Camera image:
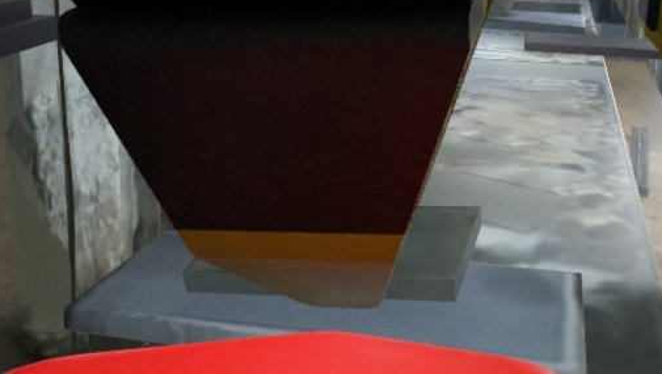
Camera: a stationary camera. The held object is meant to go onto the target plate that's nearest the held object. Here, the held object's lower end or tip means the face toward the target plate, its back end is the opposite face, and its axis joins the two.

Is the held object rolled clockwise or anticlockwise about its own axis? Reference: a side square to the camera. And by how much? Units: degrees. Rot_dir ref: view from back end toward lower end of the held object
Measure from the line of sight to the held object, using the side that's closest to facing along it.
18° clockwise
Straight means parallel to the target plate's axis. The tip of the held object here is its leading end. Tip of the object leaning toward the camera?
No
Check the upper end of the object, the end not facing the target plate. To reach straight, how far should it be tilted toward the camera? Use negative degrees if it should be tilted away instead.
-4°
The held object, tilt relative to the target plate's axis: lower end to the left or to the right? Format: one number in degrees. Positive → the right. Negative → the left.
7
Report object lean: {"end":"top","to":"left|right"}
{"end":"top","to":"left"}
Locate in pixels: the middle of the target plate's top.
[342, 289]
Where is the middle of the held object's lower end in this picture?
[340, 259]
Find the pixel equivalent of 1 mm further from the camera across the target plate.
2.2
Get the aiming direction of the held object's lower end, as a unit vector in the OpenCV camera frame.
[0.08, 0.93, 0.35]
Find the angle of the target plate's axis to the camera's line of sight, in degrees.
64
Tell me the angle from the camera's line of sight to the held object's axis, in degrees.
62
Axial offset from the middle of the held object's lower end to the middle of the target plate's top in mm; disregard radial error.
6.6 mm
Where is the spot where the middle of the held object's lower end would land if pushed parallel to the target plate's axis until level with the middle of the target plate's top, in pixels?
[339, 288]
